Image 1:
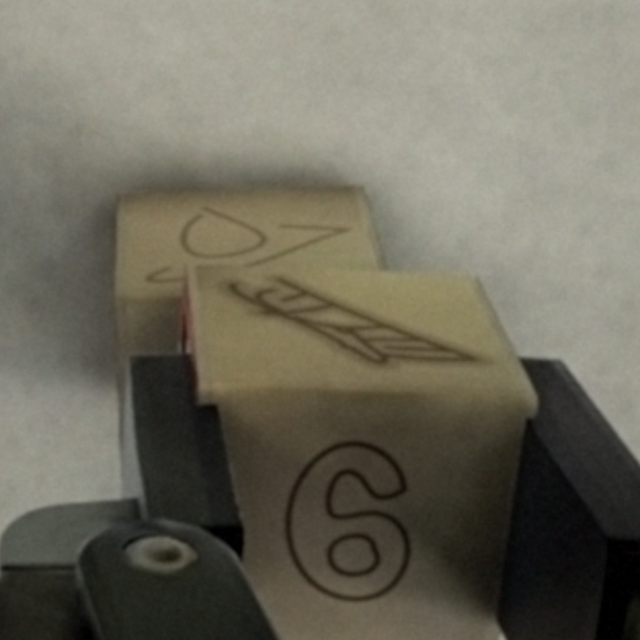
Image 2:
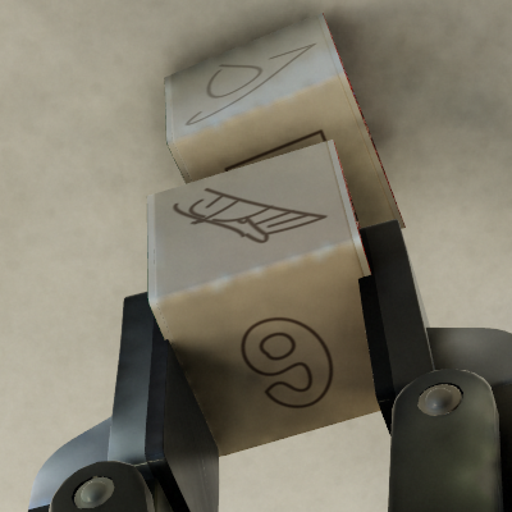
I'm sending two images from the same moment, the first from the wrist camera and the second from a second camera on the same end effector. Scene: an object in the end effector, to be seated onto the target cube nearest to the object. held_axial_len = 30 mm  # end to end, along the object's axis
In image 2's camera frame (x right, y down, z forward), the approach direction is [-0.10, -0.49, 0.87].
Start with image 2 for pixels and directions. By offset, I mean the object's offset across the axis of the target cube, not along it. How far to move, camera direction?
6.3 mm toward the camera.

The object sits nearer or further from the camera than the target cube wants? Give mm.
Further, 6.3 mm.

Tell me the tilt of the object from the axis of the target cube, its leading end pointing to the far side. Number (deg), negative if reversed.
-4

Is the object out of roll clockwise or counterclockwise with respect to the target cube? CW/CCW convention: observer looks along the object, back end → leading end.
clockwise

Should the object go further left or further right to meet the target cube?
right

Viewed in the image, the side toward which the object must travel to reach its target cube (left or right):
Right

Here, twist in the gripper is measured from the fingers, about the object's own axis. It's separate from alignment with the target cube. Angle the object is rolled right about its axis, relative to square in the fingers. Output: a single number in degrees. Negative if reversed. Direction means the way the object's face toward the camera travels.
1
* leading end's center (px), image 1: x=315, y=396
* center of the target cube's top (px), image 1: x=252, y=412
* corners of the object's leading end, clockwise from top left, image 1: x=185, y=261, x=475, y=272, x=438, y=523, x=167, y=510
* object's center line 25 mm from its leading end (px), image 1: x=344, y=513
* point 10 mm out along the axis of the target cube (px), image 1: x=257, y=459
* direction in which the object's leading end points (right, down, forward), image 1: [0.06, -0.42, 0.91]
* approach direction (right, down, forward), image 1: [0.08, -0.48, 0.88]
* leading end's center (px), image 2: x=267, y=244
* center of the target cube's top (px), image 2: x=289, y=187
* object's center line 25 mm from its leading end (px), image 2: x=281, y=335
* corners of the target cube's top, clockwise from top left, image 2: x=165, y=142, x=345, y=70, x=407, y=230, x=238, y=295
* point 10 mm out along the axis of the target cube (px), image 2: x=295, y=215
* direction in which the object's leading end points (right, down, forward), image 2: [-0.10, -0.54, 0.83]
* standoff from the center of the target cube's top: 0.0056 m
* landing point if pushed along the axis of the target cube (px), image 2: x=264, y=228
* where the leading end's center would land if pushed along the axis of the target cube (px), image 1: x=310, y=371

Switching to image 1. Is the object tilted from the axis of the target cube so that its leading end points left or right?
left

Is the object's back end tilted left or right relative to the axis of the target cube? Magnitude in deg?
right, 2°
